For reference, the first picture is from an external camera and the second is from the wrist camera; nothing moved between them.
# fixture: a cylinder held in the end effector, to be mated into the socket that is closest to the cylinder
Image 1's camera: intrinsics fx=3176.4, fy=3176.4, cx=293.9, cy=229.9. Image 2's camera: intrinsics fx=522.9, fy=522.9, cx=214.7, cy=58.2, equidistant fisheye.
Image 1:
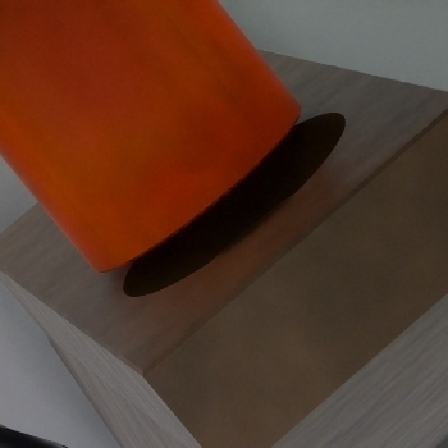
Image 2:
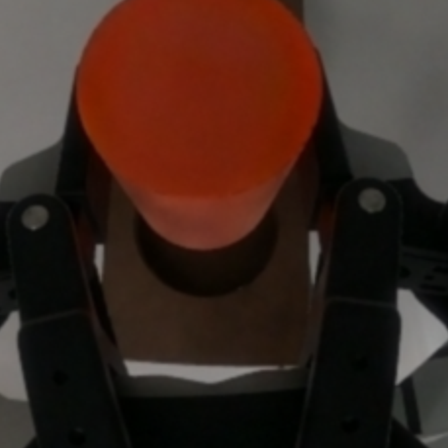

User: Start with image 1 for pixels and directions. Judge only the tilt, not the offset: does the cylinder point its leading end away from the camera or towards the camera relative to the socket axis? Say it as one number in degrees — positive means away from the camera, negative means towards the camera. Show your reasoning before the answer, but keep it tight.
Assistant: If it were straight, the cylinder would be seen about 77° from end-on
It's seen about 81° from end-on
Its back end leans 81 - 77 = 4° away from the camera, so its leading end points towards the camera
Answer: -4

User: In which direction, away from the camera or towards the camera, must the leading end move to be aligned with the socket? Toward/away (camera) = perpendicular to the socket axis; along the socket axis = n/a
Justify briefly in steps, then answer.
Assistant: Leading end at (198, 189), socket at (233, 203)
Gap along the axis ≈ 2.6 mm
Pushed straight in, it lands at (207, 200)
Its miss has a component of 18.7 px away from the camera
Scale that way ≈ 1.32 px/mm
Offset = 18.7 / 1.32 = 14.2 mm
Answer: Towards

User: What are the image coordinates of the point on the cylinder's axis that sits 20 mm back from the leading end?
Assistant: (125, 98)

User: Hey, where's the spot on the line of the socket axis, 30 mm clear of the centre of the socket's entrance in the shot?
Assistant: (121, 66)

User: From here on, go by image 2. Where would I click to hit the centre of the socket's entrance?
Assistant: (205, 225)

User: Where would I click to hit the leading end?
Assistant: (203, 180)

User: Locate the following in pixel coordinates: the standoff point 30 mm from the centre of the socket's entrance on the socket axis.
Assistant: (203, 214)

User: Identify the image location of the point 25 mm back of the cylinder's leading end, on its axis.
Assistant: (202, 159)

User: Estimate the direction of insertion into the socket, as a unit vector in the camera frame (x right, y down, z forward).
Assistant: [0.00, 0.40, 0.92]

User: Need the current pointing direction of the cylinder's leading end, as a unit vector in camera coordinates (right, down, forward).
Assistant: [-0.01, 0.45, 0.89]

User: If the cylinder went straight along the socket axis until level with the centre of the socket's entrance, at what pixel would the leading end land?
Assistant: (203, 181)
